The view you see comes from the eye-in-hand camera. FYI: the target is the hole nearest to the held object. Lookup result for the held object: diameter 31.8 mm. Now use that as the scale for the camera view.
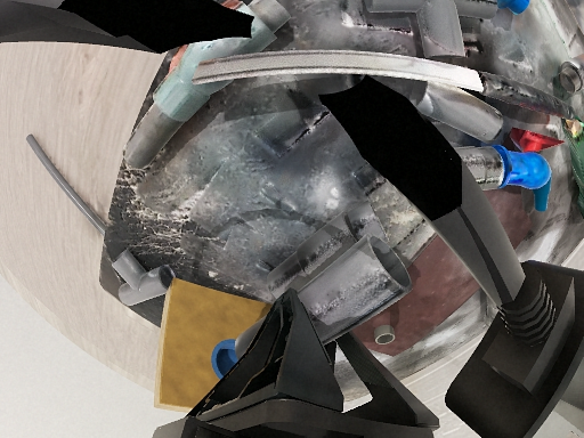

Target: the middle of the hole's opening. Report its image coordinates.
(236, 363)
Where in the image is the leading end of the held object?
(255, 352)
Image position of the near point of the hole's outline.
(220, 373)
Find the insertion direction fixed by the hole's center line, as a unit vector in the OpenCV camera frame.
[-0.56, 0.69, 0.46]
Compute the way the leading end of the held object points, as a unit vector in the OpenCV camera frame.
[-0.62, 0.65, 0.44]
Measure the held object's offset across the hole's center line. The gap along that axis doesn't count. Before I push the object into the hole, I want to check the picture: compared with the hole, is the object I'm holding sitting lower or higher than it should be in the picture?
lower
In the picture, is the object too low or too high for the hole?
It's too low in the picture.
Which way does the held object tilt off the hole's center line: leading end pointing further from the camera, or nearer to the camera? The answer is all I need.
nearer
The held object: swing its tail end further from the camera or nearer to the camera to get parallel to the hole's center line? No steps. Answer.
nearer
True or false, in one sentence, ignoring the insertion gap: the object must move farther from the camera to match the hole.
True, it must move farther from the camera.
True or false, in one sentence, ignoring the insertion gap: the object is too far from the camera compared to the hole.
False, it is not too far from the camera.
